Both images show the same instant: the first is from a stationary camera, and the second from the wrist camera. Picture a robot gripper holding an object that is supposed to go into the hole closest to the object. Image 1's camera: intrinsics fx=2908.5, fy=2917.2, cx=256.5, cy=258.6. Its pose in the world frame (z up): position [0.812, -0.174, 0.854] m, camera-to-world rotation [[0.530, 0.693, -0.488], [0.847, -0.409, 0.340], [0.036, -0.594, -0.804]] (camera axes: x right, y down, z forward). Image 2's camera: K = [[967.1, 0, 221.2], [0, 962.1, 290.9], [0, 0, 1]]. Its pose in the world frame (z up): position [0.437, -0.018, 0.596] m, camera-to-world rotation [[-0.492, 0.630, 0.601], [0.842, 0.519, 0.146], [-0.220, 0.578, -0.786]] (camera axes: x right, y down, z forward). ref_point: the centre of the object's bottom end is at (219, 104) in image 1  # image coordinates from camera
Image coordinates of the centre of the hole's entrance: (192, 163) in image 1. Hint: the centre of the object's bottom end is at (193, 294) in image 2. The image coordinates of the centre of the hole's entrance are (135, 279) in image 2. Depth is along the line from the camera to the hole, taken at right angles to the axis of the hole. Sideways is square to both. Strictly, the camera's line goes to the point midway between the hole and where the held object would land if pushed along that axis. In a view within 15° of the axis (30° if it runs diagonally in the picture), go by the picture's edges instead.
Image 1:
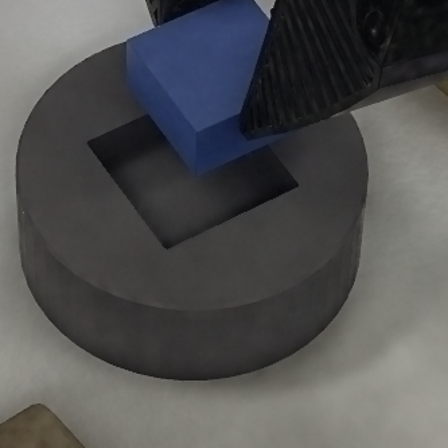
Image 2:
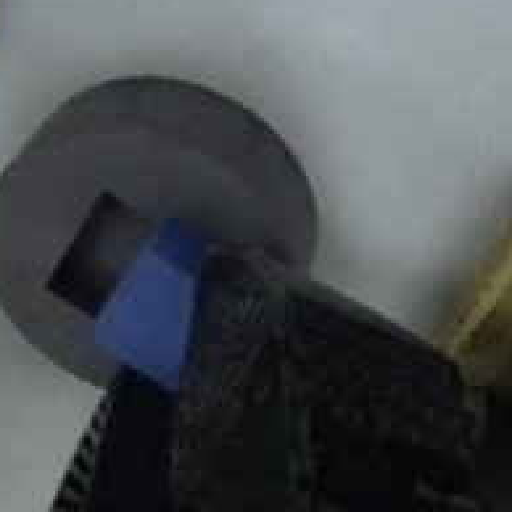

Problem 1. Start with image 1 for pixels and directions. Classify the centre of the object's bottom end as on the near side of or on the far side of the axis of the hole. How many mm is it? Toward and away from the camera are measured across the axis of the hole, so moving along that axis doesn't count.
10.9 mm to the far side
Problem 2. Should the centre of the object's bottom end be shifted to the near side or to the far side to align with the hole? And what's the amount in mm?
10.9 mm to the near side
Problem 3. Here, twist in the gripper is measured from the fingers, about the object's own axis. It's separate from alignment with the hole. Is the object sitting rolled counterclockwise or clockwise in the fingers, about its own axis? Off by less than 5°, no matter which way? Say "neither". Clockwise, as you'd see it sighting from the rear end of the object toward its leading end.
neither
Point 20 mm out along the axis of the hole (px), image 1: (194, 89)
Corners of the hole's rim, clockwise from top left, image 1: (85, 142), (217, 81), (299, 185), (165, 249)
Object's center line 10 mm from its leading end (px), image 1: (221, 66)
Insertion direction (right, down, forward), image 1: [-0.04, 0.59, 0.80]
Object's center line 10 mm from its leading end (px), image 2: (180, 327)
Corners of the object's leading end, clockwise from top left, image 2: (168, 212), (286, 286), (216, 367), (106, 301)
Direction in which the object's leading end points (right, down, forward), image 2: [0.20, -0.57, 0.80]
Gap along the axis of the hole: 3.2 mm
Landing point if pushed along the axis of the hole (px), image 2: (197, 283)
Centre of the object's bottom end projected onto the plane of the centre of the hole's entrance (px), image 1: (219, 116)
